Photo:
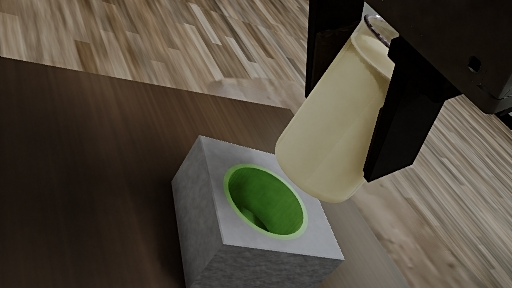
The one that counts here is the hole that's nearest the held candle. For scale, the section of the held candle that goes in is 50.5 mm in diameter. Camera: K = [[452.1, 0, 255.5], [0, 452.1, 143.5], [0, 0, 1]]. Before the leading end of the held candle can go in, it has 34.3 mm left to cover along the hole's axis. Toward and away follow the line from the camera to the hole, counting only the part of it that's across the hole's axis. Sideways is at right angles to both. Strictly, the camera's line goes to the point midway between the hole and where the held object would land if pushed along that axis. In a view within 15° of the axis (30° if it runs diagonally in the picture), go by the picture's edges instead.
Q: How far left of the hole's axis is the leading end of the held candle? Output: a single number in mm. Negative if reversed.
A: -10
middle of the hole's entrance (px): (266, 199)
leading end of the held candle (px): (312, 169)
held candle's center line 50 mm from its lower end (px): (366, 101)
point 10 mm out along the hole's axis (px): (275, 188)
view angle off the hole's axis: 54°
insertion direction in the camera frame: [-0.49, 0.70, 0.51]
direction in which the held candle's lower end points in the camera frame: [-0.48, 0.71, 0.52]
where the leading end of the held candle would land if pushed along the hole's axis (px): (280, 208)
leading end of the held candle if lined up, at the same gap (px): (297, 159)
